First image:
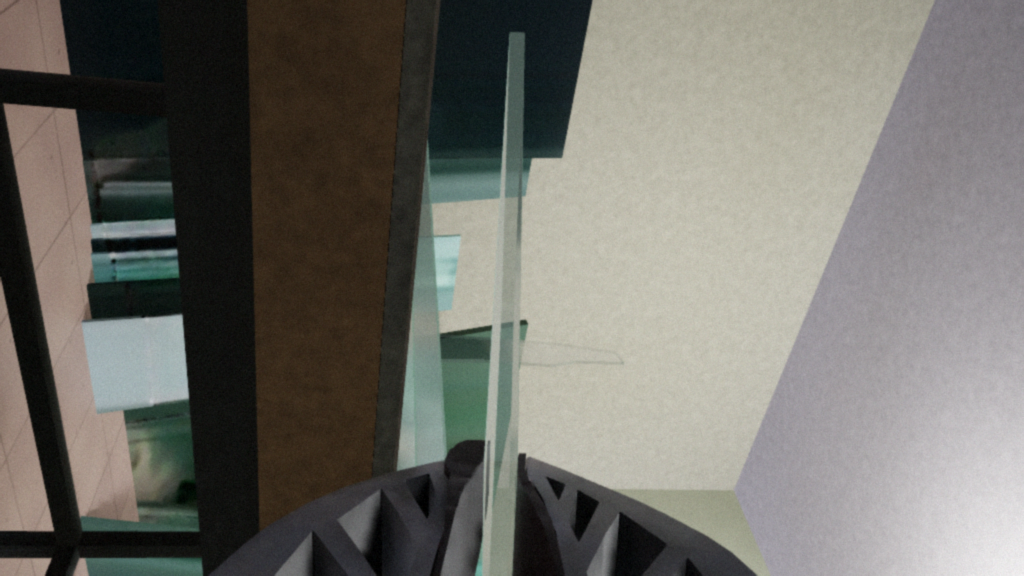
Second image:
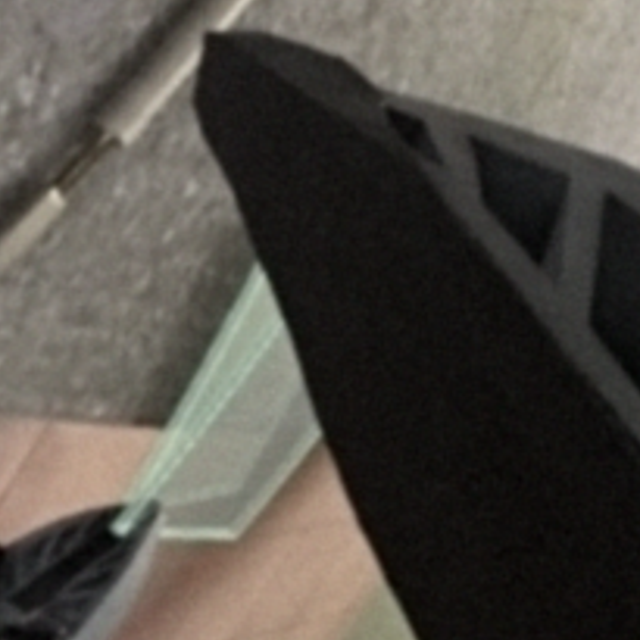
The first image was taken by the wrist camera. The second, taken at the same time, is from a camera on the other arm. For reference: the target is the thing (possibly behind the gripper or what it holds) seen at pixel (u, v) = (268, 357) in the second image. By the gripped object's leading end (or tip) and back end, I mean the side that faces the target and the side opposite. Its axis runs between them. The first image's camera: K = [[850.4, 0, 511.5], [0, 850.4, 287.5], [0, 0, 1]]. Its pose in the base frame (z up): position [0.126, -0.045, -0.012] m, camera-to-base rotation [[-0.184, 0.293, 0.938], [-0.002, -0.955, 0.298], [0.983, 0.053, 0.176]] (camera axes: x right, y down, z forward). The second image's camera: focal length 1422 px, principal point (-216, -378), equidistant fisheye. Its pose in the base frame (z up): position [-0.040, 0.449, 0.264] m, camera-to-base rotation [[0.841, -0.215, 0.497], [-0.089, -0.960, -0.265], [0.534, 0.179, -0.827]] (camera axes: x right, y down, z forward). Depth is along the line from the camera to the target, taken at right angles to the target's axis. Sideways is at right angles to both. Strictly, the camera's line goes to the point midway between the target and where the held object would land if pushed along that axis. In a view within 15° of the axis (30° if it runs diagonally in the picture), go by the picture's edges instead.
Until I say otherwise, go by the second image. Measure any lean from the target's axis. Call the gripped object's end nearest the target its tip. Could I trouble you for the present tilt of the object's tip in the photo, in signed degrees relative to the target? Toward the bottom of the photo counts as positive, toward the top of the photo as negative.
-9°
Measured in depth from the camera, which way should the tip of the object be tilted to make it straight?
Toward the camera
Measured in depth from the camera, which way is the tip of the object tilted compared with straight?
Away from the camera
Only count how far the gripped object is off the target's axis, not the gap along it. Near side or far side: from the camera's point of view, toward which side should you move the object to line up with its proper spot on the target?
Far side
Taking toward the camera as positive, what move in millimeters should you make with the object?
-5 mm
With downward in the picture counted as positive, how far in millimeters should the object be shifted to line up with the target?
-10 mm
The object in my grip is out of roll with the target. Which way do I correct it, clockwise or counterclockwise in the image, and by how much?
Counterclockwise, by 3°.
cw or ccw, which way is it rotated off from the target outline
cw
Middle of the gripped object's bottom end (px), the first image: (496, 346)
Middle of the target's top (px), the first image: (413, 345)
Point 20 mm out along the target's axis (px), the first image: (498, 348)
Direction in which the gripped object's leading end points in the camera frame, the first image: [-1.00, -0.03, 0.00]
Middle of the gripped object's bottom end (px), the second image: (280, 395)
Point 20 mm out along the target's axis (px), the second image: (304, 380)
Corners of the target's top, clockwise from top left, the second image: (303, 190), (395, 203), (234, 496), (125, 514)
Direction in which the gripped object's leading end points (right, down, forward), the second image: [-0.39, -0.25, 0.89]
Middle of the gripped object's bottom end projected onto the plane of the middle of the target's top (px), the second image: (249, 375)
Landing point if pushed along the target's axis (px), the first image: (416, 342)
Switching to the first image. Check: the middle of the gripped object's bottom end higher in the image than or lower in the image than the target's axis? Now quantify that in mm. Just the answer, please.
Higher, 1 mm
